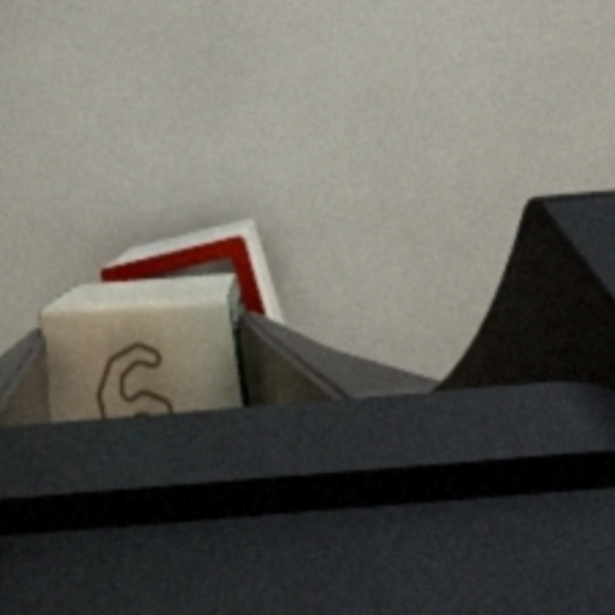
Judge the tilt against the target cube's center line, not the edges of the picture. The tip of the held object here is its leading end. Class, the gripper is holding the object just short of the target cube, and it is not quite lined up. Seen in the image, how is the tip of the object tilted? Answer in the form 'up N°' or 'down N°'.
down 2°
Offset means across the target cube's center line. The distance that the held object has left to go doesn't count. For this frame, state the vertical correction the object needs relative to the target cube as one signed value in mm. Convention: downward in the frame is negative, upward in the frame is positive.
+4 mm
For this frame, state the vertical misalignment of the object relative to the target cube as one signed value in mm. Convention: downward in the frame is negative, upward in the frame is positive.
-4 mm
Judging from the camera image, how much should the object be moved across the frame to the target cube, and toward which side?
4 mm toward the right
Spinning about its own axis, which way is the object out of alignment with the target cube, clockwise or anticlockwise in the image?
It's out clockwise.
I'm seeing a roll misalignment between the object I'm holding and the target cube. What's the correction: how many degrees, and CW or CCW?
8° CCW
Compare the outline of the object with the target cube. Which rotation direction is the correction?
Counterclockwise
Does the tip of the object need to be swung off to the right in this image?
Yes.
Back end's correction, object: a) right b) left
b
